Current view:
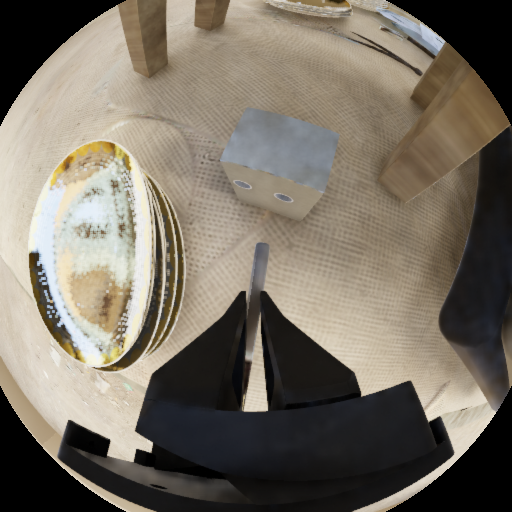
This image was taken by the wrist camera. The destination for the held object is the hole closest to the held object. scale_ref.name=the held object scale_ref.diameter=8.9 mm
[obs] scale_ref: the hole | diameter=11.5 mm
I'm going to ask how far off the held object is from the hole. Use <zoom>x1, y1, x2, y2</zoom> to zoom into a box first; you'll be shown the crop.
<zoom>190, 160, 340, 310</zoom>
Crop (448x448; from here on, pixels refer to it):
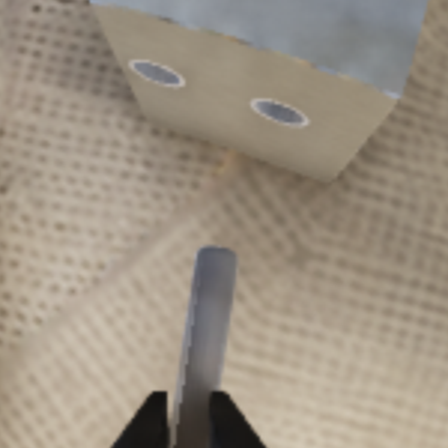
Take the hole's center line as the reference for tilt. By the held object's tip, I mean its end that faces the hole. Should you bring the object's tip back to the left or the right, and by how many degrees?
The right, 11°
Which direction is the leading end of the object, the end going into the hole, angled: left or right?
left
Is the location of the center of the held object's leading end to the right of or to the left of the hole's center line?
Left
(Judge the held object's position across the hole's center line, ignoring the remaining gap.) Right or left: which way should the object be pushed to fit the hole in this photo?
It should be pushed to the right.
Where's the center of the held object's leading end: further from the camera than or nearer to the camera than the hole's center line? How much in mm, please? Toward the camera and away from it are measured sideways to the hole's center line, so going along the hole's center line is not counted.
7 mm nearer
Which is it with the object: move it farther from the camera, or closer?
Move it farther from the camera, 7 mm.
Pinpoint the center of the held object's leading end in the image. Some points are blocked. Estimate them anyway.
(218, 248)
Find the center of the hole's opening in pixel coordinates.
(279, 113)
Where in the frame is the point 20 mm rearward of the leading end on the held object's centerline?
(204, 345)
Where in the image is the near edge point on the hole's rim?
(282, 105)
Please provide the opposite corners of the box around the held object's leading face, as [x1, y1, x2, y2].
[197, 243, 239, 253]
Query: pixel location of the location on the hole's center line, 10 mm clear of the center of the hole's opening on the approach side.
(265, 152)
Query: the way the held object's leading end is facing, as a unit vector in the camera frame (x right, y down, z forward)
[0.15, -0.98, 0.11]
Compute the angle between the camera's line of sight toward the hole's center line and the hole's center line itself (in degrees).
71
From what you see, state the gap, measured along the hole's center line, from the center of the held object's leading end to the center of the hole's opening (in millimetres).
34
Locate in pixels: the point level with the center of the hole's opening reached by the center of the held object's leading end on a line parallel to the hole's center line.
(272, 98)
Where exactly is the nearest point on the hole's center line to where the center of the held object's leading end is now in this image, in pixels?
(228, 255)
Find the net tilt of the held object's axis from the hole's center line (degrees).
13
